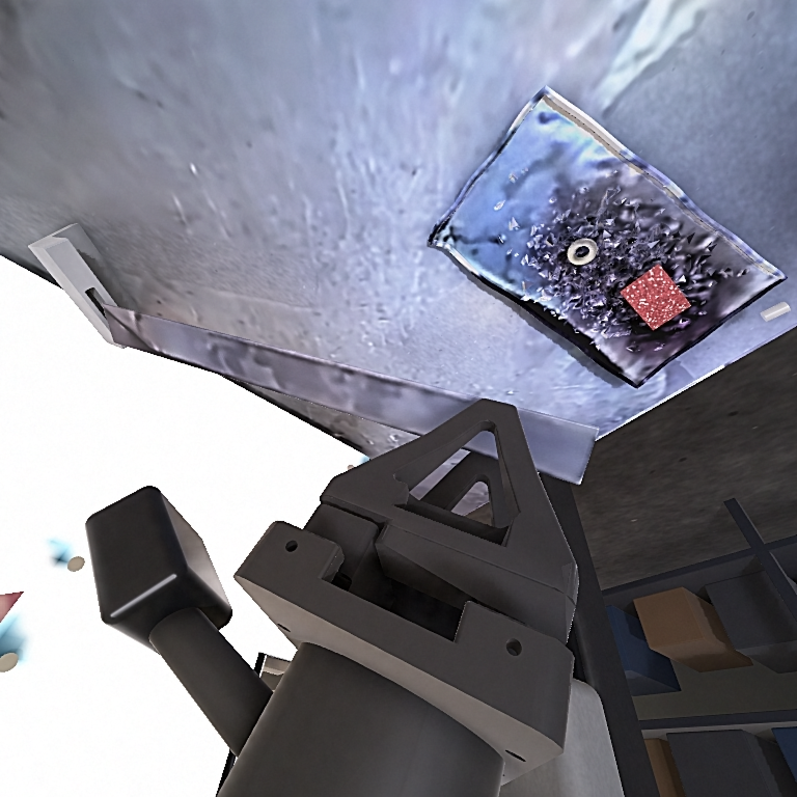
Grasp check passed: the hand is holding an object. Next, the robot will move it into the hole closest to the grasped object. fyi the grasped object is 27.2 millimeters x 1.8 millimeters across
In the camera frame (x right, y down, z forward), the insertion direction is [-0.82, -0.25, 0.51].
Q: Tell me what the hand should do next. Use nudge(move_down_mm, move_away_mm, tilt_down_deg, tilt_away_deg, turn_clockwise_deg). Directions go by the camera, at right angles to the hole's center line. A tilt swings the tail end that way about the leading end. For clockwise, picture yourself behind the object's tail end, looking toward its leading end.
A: nudge(-7.8, -0.4, 2, -9, -19)

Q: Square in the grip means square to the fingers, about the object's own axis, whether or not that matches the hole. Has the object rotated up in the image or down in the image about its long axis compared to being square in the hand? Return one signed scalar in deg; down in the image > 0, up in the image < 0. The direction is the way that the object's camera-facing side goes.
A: -16.6
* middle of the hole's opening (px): (105, 310)
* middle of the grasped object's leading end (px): (108, 323)
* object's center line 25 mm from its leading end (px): (132, 330)
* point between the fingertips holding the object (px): (495, 428)
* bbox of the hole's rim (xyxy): [84, 286, 124, 332]
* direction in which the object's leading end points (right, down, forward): [-0.90, -0.24, 0.37]
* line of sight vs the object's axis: 30.8°
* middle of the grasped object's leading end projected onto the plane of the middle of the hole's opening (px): (102, 321)
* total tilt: 9.1°
